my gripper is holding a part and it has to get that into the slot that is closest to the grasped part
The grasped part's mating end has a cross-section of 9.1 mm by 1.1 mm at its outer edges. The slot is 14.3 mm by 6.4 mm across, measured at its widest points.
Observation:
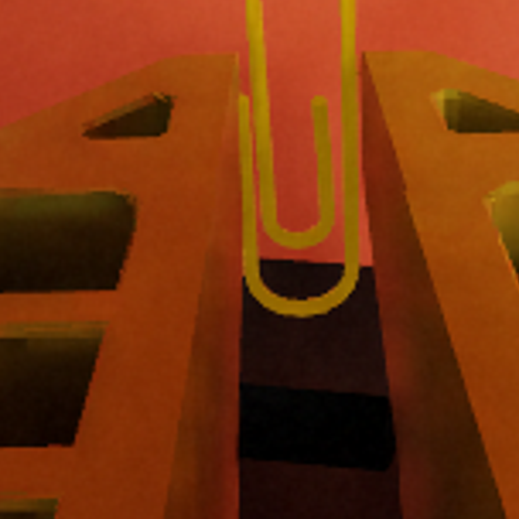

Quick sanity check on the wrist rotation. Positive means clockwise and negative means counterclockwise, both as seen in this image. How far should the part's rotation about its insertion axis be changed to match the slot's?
9°

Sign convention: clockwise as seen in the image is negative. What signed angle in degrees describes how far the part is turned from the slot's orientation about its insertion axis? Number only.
9

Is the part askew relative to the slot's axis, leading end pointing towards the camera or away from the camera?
Towards

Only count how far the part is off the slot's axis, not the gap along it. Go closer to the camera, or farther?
Closer.
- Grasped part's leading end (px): (303, 313)
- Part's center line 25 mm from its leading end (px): (290, 56)
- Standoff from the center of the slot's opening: 0.0123 m
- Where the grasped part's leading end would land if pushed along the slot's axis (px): (308, 403)
